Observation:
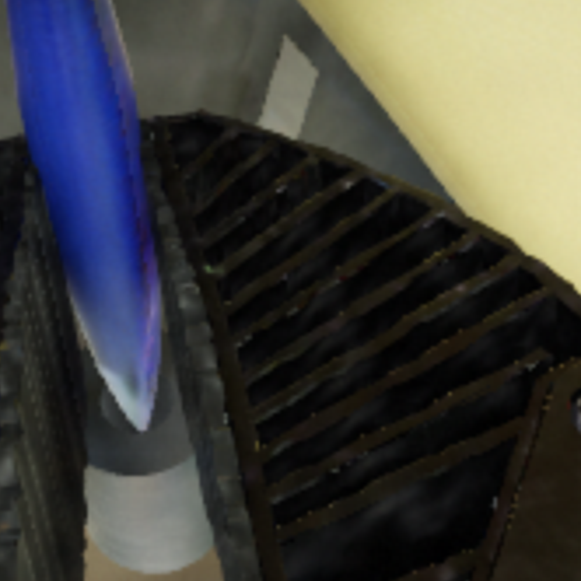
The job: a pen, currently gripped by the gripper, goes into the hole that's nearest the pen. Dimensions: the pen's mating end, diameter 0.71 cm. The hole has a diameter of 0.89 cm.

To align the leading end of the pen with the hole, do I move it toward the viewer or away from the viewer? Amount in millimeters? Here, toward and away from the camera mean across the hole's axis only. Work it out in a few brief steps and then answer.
Leading end at (142, 426), hole at (137, 399)
Gap along the axis ≈ 4.2 mm
Pushed straight in, it lands at (145, 442)
Its miss has a component of 44.1 px toward the viewer
Scale that way ≈ 7.62 px/mm
Offset = 44.1 / 7.62 = 5.8 mm
Answer: 5.8 mm away

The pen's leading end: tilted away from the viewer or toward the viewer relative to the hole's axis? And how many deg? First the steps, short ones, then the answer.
If it were straight, the pen would be seen about 27° from end-on
It's seen about 26° from end-on
Its rear end leans 27 - 26 = 1° toward the viewer, so its leading end points away from the viewer
Answer: 1° away

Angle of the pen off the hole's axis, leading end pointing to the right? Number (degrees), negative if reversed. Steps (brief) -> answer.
Leading end at (142, 426)
50 mm back along its center line: (91, 164)
If it were straight, that would be at (93, 156)
The difference has a component of 3.6 px to the left
At about 11.84 px/mm, that's 3.6 / 11.84 = 0.3 mm
Its rear end leans asin(0.3 / 50) = 0° that way
Answer: 0
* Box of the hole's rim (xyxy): [100, 366, 174, 432]
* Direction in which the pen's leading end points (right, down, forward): [0.10, 0.60, 0.79]
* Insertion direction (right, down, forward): [0.10, 0.61, 0.78]
